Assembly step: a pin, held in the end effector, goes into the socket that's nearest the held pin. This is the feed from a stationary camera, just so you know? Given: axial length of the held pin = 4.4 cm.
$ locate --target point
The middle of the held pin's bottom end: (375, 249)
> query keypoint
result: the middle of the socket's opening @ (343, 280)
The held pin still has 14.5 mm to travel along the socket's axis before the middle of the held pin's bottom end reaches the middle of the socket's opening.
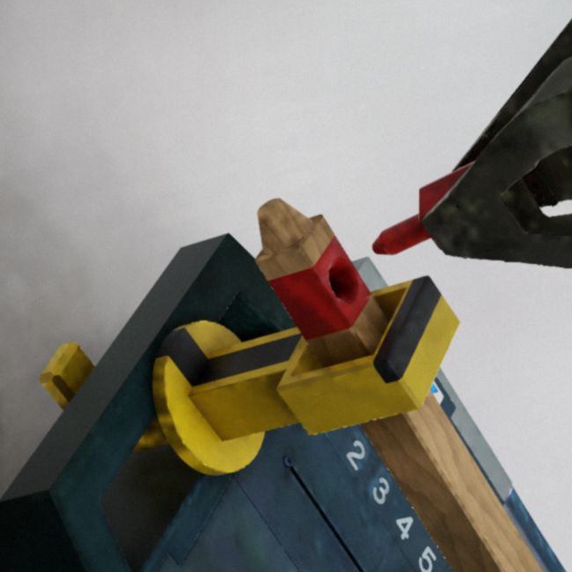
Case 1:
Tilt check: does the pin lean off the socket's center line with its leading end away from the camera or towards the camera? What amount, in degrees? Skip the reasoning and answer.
away, 3 degrees
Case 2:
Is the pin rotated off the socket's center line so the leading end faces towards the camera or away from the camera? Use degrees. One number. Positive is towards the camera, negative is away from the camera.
-3
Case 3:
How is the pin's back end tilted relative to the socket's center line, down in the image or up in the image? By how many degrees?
up, 7 degrees
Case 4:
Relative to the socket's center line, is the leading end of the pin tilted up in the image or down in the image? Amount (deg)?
down, 7 degrees
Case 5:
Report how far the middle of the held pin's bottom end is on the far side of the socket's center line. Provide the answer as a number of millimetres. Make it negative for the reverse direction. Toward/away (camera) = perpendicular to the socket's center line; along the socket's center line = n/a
-3.0
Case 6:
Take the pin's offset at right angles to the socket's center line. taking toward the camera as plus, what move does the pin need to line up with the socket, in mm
-3.0 mm
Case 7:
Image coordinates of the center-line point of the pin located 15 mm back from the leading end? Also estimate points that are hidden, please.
(418, 228)
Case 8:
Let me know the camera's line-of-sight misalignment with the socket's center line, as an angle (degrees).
55 degrees
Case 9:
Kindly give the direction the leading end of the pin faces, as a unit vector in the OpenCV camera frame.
[-0.71, 0.33, 0.62]
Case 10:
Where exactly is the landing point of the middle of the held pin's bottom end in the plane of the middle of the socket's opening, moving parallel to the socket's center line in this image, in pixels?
(331, 262)
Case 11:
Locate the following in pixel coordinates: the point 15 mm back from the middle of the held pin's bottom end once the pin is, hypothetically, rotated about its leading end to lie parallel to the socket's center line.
(422, 234)
